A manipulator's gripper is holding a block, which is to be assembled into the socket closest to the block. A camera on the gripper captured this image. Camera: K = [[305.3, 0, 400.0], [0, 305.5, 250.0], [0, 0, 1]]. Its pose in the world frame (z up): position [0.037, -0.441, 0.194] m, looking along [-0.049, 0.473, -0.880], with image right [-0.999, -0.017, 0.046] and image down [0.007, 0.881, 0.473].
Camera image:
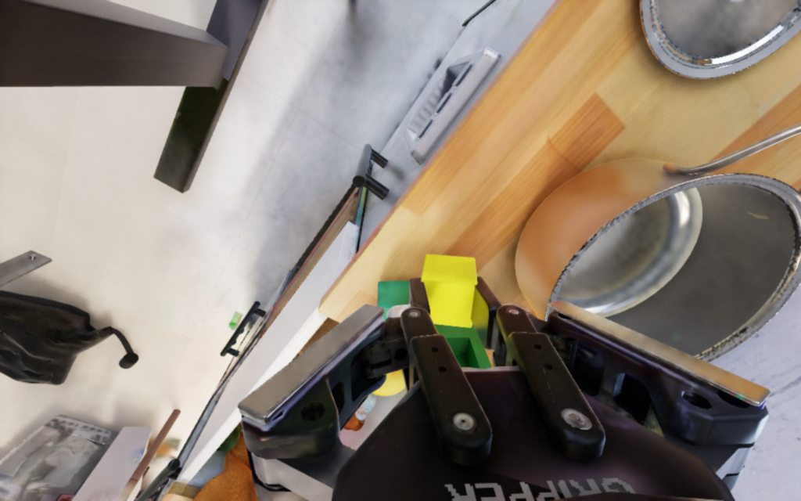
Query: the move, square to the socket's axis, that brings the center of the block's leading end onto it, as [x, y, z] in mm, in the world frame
[-9.0, 0.0, -4.4]
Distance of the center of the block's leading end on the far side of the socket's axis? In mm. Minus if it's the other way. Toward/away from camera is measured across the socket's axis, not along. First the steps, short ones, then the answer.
Leading end at (446, 309), socket at (452, 354)
Gap along the axis ≈ 42.3 mm
Pushed straight in, it lands at (440, 359)
Its miss has a component of 7.5 px closer to the camera
Scale that way ≈ 1.14 px/mm
Offset = 7.5 / 1.14 = 6.6 mm
Answer: -6.6
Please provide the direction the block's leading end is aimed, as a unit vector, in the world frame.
[-0.02, 1.00, 0.00]
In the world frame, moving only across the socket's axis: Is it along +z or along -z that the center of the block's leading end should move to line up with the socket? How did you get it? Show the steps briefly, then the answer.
Move right ≈ 7.5 mm, along [-0.96, 0.00, 0.27]
Move farther from the camera ≈ 6.6 mm, along [-0.27, 0.00, -0.96]
z: 7.5 × 0.27 + 6.6 × -0.96 = -4.3 mm
Answer: -z
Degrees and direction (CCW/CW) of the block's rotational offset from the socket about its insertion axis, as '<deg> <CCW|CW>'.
12 CW
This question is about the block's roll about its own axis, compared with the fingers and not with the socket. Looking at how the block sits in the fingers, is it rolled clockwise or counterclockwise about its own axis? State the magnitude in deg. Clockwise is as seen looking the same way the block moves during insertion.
11° clockwise
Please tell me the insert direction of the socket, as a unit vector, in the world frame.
[0.00, 1.00, 0.00]
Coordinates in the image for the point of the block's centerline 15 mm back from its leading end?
(447, 288)
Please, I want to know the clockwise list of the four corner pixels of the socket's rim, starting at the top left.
(427, 338), (469, 337), (481, 372), (433, 373)
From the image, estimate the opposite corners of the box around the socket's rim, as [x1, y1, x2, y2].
[427, 337, 481, 373]
